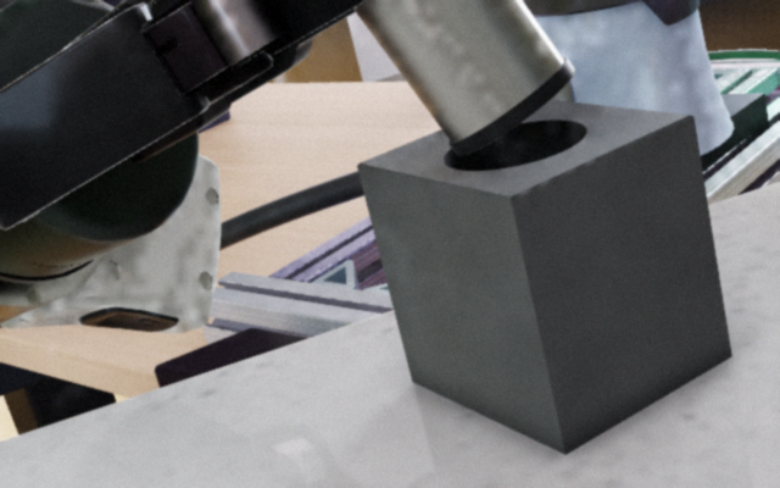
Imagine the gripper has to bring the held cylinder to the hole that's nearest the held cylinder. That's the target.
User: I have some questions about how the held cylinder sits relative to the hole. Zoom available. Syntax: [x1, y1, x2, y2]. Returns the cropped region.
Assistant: [380, 0, 650, 270]
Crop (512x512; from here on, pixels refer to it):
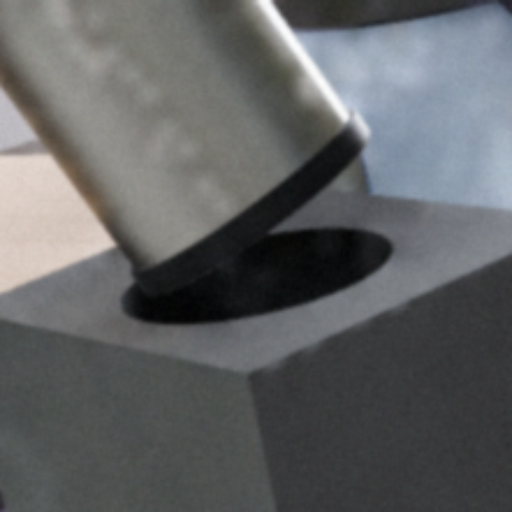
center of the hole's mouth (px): (255, 274)
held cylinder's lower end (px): (258, 215)
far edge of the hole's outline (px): (247, 238)
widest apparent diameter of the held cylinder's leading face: 277 px
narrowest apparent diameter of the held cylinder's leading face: 39 px
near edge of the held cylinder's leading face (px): (258, 241)
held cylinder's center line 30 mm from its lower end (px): (109, 9)
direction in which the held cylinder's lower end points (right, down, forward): [0.60, 0.79, 0.17]
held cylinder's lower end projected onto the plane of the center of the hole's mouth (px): (270, 274)
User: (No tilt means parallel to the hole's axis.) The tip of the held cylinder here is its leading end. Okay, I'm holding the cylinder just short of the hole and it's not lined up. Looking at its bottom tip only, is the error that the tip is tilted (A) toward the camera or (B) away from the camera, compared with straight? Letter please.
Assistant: A
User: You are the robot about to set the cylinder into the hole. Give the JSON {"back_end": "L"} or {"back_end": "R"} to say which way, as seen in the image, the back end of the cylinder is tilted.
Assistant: {"back_end": "L"}
